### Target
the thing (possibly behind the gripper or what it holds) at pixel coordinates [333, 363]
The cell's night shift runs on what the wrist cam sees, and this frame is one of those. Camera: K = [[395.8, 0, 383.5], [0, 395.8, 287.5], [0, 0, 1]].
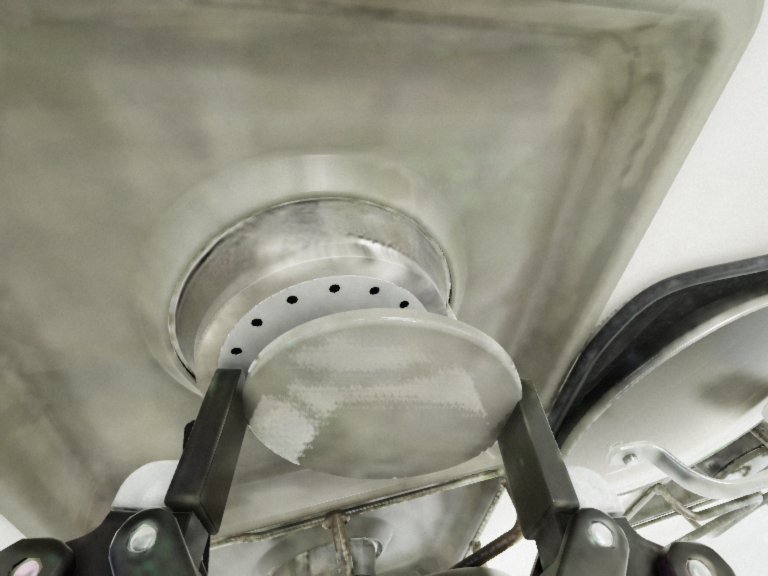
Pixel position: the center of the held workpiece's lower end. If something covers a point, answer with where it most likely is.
(382,404)
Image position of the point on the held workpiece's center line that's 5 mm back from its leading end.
(382,419)
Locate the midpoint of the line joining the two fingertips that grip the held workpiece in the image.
(376,365)
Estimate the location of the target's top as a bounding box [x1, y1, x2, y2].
[218, 277, 433, 429]
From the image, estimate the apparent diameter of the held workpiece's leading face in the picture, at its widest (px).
274 px
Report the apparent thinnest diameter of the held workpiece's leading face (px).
160 px
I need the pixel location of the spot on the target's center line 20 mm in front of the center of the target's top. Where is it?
(347,416)
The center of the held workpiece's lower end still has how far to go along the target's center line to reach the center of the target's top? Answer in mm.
14.7 mm
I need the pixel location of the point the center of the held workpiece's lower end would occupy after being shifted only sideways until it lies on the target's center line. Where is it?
(343,401)
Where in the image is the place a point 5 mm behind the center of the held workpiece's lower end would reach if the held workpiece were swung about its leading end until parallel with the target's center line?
(387,418)
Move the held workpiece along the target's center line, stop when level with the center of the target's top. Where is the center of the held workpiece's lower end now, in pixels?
(370,368)
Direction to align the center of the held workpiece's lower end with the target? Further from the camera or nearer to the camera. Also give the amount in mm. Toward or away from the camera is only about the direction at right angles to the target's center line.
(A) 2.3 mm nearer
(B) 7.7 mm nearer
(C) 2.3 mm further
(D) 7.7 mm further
B
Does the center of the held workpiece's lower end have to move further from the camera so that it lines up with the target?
No
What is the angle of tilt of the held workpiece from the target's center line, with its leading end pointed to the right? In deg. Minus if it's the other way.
15
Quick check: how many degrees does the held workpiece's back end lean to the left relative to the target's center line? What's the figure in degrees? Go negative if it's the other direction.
15
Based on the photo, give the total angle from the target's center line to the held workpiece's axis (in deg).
15 degrees
